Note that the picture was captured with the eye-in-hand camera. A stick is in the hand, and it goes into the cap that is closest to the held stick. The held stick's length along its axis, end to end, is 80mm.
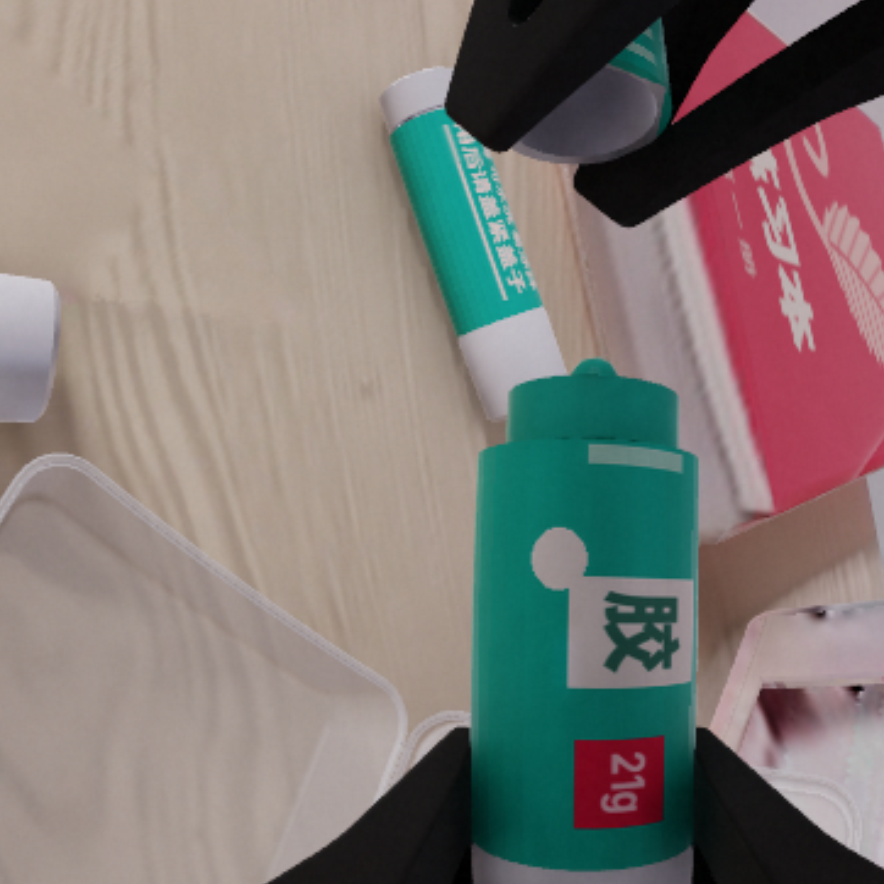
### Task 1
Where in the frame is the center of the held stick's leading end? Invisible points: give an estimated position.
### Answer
(594, 358)
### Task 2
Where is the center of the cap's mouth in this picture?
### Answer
(581, 114)
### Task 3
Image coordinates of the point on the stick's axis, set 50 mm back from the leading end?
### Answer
(588, 794)
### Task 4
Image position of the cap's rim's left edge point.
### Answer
(504, 120)
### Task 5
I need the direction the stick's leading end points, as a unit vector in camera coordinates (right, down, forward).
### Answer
[0.01, -0.99, 0.15]
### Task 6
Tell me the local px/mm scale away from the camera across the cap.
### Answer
4.3
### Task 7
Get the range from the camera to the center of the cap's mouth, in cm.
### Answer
11.3 cm
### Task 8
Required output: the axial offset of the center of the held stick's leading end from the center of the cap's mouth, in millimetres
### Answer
37.4 mm
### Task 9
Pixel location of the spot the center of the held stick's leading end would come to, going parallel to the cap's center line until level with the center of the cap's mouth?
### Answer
(580, 104)
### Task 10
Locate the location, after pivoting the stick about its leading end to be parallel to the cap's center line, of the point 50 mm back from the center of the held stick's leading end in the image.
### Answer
(626, 797)
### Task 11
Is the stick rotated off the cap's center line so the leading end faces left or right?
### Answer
Right
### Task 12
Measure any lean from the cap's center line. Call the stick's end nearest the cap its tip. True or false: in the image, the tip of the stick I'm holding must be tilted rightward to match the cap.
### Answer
False
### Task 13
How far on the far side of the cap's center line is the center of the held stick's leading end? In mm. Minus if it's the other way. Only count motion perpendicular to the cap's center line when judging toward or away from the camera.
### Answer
-2.4
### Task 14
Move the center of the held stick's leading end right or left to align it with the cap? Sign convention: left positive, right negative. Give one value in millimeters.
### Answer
0.0
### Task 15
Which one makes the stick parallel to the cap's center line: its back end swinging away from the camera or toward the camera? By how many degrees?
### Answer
Toward, 3°
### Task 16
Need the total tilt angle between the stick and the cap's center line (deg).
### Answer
6°
